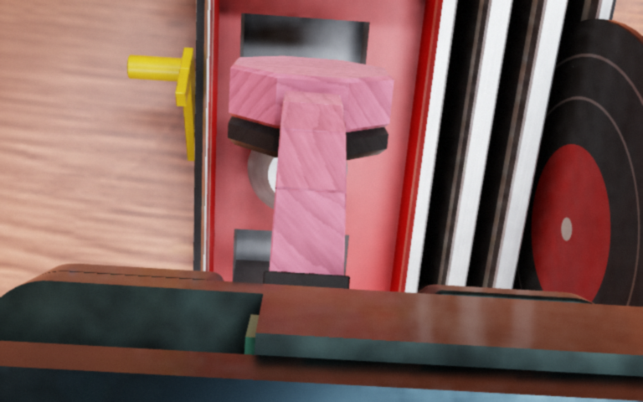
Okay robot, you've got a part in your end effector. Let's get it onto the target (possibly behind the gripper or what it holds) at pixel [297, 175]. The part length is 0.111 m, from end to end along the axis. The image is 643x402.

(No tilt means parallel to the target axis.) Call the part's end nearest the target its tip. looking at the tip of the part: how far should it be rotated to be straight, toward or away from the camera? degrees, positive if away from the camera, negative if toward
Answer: -5.3°
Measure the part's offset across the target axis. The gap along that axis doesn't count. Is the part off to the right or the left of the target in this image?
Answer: The right
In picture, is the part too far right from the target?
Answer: Yes
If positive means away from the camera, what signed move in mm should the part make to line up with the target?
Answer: -3.5 mm
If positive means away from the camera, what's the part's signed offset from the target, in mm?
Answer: +3.5 mm
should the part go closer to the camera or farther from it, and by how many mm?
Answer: closer to the camera, 3.5 mm
